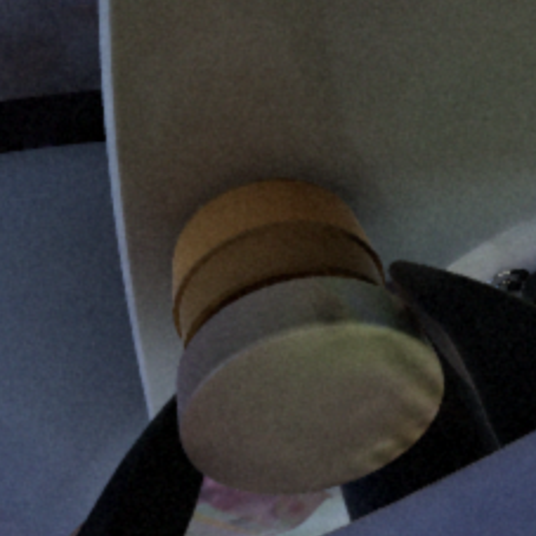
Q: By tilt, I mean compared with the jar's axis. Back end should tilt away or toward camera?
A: away
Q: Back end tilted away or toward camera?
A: toward
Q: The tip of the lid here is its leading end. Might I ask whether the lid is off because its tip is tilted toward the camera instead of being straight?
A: No
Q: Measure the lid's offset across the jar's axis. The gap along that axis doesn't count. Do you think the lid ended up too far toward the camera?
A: Yes
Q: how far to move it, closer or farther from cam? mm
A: farther, 2.7 mm
